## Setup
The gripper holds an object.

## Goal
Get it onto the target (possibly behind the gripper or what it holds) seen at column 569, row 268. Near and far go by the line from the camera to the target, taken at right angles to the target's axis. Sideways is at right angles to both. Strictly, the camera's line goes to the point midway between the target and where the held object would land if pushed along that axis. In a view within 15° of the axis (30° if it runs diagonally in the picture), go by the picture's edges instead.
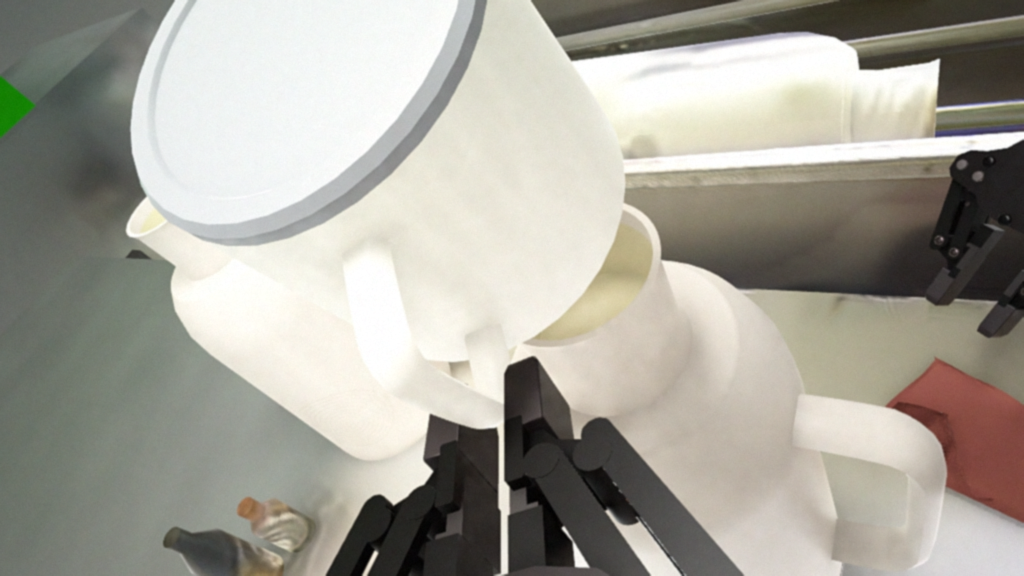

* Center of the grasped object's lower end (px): (469, 205)
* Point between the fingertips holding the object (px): (501, 385)
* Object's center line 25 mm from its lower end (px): (423, 163)
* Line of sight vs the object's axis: 39 deg
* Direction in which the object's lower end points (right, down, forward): [0.41, 0.31, 0.86]
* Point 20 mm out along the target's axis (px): (545, 228)
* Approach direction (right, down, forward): [0.42, 0.59, 0.68]
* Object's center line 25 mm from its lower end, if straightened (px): (423, 140)
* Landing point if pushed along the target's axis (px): (531, 295)
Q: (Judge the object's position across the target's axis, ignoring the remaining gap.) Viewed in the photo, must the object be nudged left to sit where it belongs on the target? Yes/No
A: No
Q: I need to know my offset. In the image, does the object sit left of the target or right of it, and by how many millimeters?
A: Left of it, 15.6 mm
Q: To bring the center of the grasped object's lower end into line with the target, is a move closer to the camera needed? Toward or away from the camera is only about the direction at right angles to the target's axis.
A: No
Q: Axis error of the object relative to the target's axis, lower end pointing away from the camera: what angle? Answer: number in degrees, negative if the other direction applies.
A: 18
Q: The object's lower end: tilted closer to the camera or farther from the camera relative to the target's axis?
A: Farther
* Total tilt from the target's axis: 19 deg
